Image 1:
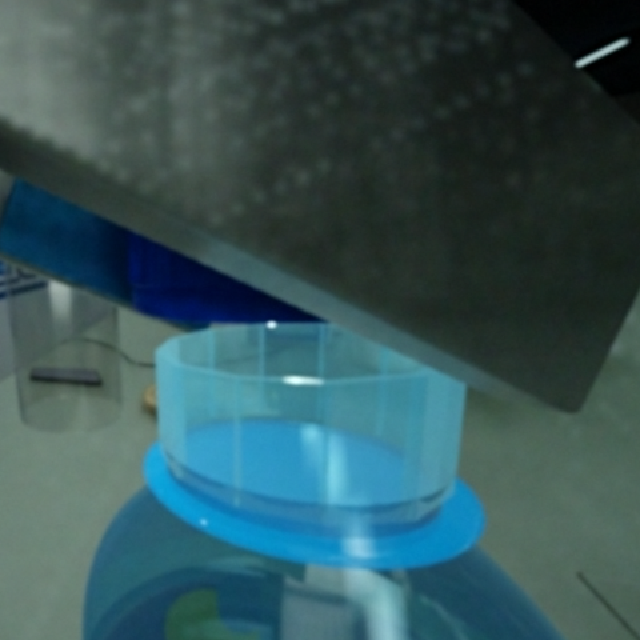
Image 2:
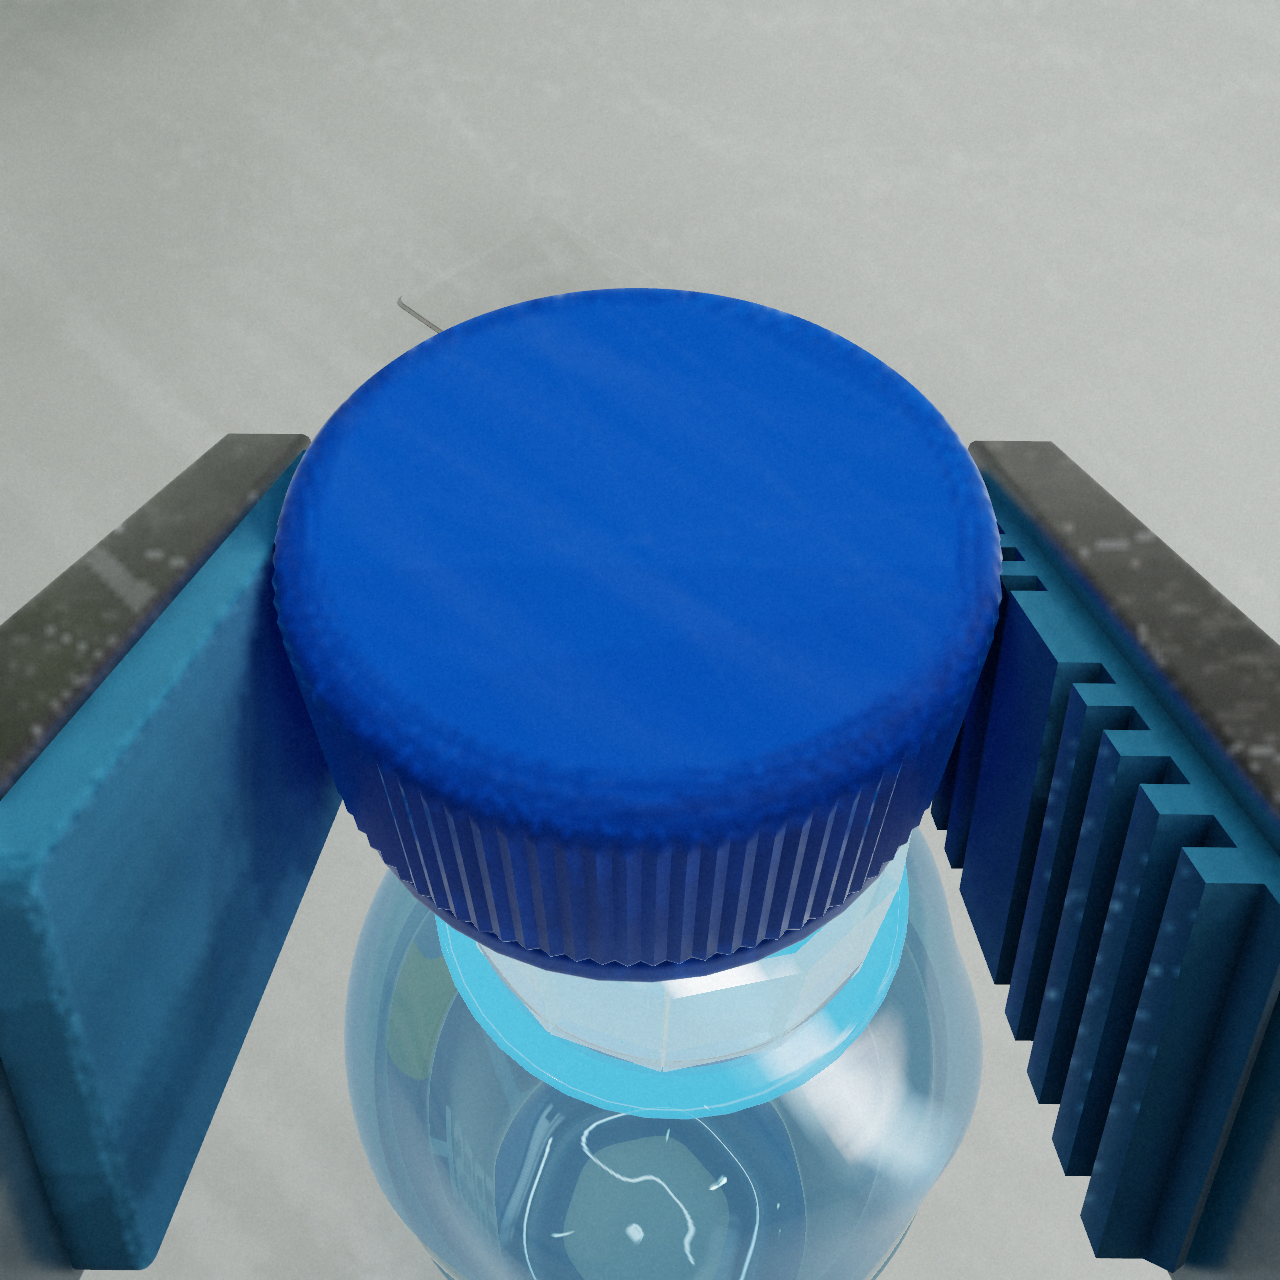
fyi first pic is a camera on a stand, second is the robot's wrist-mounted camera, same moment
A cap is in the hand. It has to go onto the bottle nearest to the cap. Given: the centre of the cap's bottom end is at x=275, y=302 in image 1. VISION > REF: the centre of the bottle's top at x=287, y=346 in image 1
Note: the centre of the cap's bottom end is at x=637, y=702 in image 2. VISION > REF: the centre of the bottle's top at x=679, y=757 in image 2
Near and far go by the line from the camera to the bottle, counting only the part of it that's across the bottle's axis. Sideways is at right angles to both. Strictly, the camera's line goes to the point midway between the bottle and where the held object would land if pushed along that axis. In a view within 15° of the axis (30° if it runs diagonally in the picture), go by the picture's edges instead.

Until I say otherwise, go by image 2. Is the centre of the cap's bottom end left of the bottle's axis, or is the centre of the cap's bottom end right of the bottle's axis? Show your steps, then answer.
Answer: Lower end at x=637, y=702, bottle at x=679, y=757
Gap along the axis ≈ 6.0 mm
Pushed straight on, it lands at x=636, y=746
Its miss has a component of 42.7 px left
Scale that way ≈ 13.52 px/mm
Offset = 42.7 / 13.52 = 3.2 mm
So: Left
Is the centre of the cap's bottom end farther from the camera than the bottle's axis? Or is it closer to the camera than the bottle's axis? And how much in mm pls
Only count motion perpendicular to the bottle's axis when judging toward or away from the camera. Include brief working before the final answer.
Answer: Image 2: lower end at x=637, y=702, bottle at x=679, y=757
Image 1: lower end at x=275, y=302, bottle at x=287, y=346
Let g be the gap along the axis, d the offset away from image 2's camera, and s the offset to the right in image 2
s ≈ -3.2 mm
In image 2 it looks 3.6 mm out along the axis: 0.5 g + 0.87 d + 0.03 s = 3.6
In image 1 it looks 6.5 mm out along the axis: 0.97 g + 0.16 d - 0.16 s = 6.5
Solving: g = 6.0 mm, d = 0.8 mm
So: Farther, 0.8 mm
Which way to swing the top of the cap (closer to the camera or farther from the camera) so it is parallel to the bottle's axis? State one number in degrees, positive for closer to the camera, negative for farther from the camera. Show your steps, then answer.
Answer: Lower end at x=637, y=702
20 mm back along its center line: x=637, y=504
If it were straight, that would be at x=639, y=510
The difference has a component of 6.0 px farther from the camera
At about 13.38 px/mm, that's 6.0 / 13.38 = 0.4 mm
Its top leans asin(0.4 / 20) = 1° that way, so its lower end points closer to the camera
So: 1
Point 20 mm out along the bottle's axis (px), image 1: x=290, y=202
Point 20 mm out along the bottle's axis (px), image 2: x=690, y=590
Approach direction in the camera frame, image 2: [-0.01, 0.58, 0.81]
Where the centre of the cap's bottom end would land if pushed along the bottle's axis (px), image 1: x=274, y=342
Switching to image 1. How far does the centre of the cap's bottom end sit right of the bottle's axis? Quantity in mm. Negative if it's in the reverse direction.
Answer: -1.6
